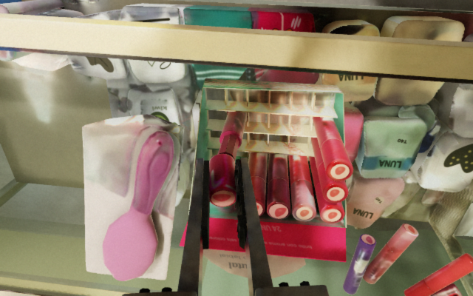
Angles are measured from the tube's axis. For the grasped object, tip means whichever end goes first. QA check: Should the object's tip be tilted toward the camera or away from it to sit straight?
The tip should be tilted 8° away from the camera.
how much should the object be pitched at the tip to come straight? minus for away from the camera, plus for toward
-8°
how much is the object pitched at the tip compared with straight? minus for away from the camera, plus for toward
+8°
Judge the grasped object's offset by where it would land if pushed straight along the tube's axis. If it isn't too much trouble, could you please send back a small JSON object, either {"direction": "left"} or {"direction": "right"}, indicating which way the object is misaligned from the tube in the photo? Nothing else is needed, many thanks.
{"direction": "left"}
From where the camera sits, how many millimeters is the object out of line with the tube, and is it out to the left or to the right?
1.6 mm, to the left
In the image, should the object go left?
No
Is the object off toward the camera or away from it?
toward
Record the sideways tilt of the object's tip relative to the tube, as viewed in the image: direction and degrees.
Left, 12°
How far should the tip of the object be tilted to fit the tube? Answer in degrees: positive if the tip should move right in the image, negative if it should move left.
+12°
